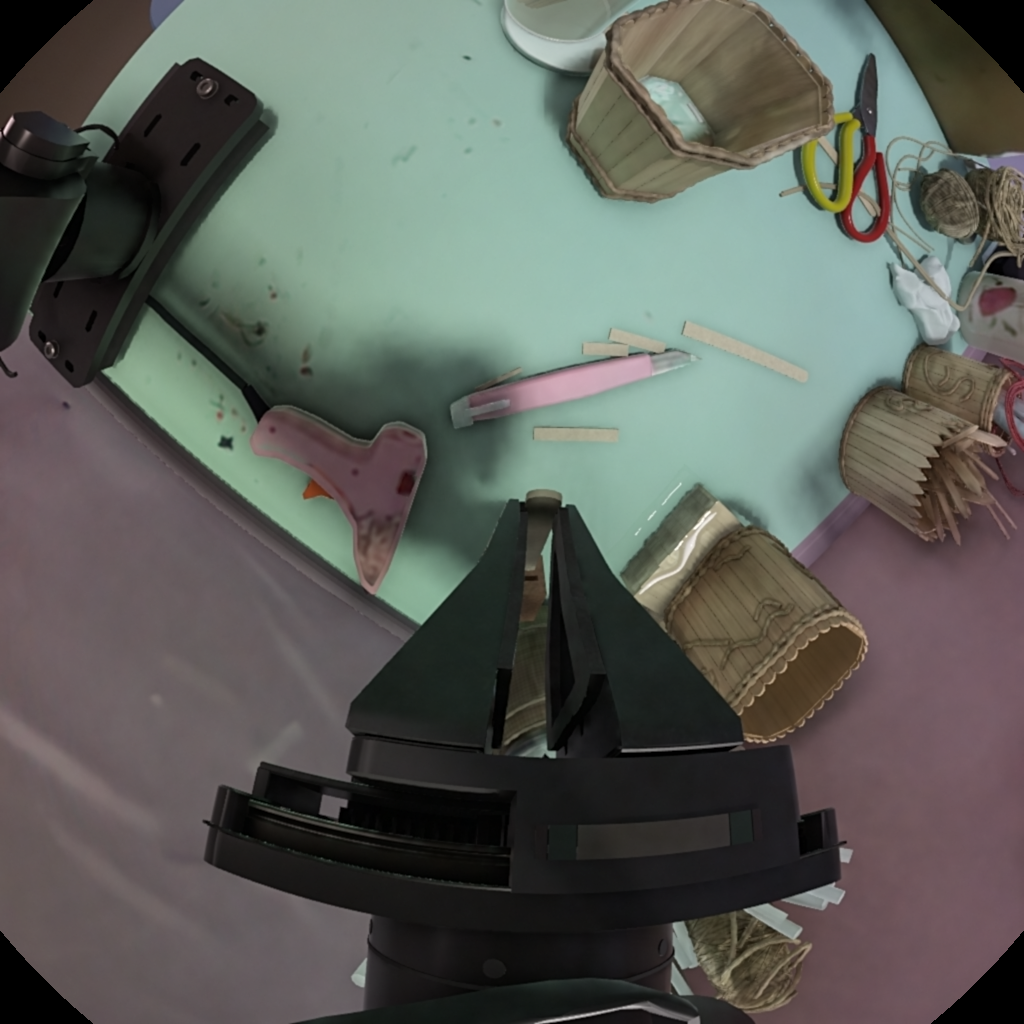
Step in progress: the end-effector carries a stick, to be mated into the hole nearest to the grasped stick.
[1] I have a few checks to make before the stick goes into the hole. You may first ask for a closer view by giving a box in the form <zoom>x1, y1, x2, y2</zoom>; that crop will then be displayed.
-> <zoom>490, 510, 590, 610</zoom>
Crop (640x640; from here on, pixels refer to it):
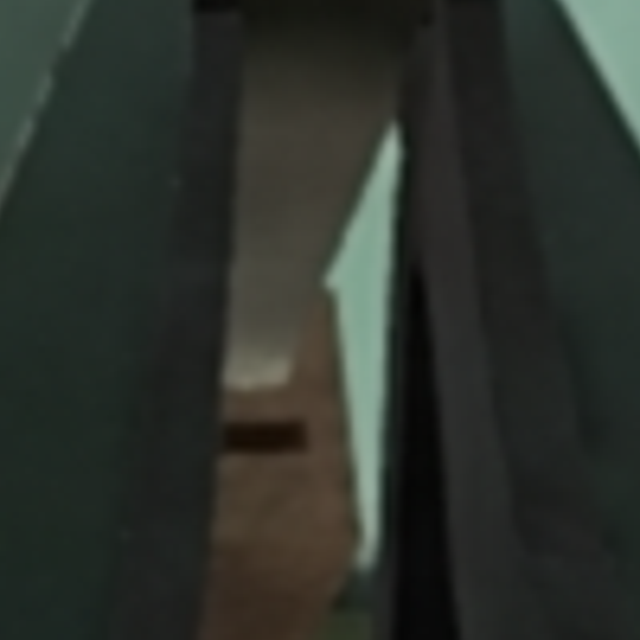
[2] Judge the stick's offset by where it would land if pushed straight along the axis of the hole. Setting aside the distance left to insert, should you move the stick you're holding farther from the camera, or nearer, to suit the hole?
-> Farther
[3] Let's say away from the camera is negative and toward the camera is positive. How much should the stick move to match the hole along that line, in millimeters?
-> -5.8 mm
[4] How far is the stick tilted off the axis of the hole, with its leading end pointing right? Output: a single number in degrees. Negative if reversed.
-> 0
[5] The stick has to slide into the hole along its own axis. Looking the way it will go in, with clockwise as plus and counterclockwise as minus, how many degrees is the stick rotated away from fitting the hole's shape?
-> +7°
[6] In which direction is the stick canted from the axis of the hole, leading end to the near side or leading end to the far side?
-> Far side
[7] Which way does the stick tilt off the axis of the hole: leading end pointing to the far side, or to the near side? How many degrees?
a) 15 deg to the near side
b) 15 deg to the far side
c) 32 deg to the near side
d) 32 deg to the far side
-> b
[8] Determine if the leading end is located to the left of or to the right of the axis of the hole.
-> Left
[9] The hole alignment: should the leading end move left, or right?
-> Right
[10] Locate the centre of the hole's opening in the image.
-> (246, 437)
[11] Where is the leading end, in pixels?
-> (219, 373)
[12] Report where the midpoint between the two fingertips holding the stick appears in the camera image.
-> (321, 34)
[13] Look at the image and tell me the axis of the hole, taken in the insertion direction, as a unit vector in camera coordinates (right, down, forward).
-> [-0.11, 0.52, 0.85]
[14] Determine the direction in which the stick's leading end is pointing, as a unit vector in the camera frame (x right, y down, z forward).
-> [-0.02, 0.29, 0.96]
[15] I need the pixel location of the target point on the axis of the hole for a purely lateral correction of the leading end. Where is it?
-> (287, 326)
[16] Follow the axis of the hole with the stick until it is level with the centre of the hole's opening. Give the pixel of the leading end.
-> (183, 481)
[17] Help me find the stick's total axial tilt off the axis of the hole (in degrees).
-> 15
